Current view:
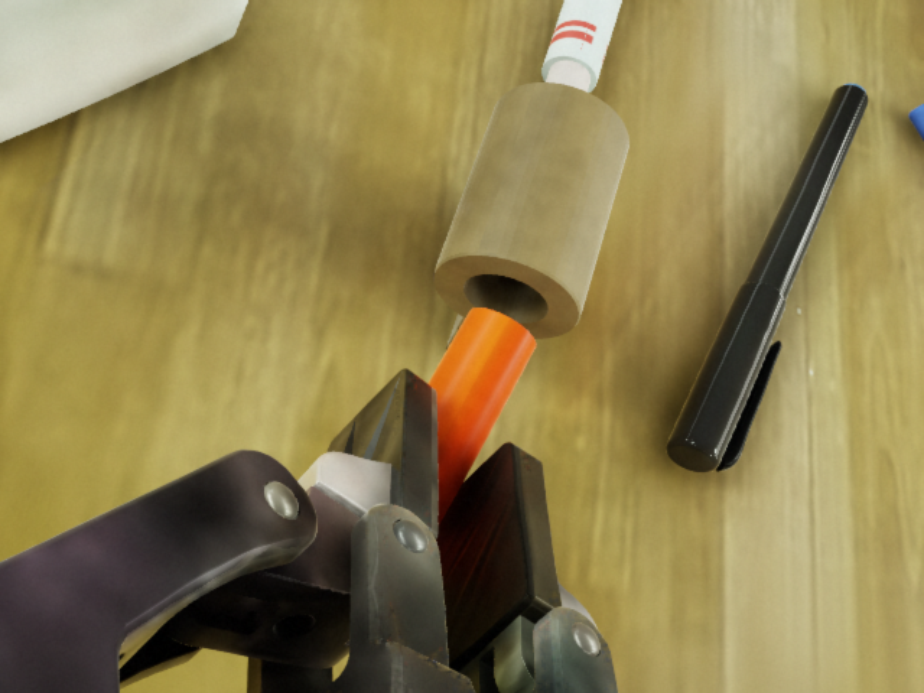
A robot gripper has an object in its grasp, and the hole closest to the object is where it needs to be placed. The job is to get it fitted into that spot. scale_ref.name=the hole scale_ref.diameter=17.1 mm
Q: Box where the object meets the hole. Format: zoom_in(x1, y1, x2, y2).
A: zoom_in(330, 200, 670, 540)
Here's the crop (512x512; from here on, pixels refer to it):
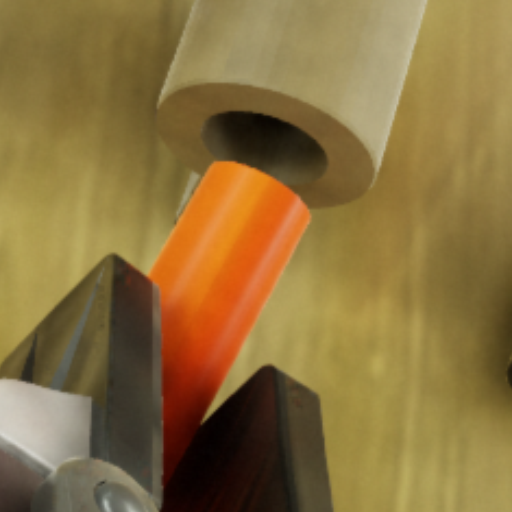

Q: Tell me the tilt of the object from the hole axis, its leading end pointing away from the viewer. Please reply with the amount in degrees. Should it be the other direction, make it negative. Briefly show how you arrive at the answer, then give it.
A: If it were straight, the object would be seen about 63° from end-on
It's seen about 70° from end-on
Its rear end leans 70 - 63 = 7° away from the viewer, so its leading end points toward the viewer
Answer: -7

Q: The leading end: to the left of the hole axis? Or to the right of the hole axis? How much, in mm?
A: right, 1.3 mm

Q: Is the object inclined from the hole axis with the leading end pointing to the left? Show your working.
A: Leading end at (260, 192)
20 mm back along its center line: (183, 331)
If it were straight, that would be at (213, 336)
The difference has a component of 30.5 px to the left
At about 8.46 px/mm, that's 30.5 / 8.46 = 3.6 mm
Its rear end leans asin(3.6 / 20) = 10° that way, so its leading end points to the right
Answer: no

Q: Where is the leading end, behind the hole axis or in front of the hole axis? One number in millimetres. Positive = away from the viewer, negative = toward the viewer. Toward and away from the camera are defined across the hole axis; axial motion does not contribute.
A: -5.3

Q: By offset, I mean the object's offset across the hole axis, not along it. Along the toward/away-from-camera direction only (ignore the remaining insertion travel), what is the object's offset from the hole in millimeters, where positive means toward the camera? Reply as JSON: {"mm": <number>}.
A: {"mm": 5.3}

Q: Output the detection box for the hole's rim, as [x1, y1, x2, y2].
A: [200, 111, 328, 184]

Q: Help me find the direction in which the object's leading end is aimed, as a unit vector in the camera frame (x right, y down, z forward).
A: [0.47, -0.83, 0.30]

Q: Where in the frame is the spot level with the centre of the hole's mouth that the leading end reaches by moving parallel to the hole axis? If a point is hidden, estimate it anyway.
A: (279, 132)

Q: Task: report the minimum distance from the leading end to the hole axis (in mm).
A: 5.5 mm
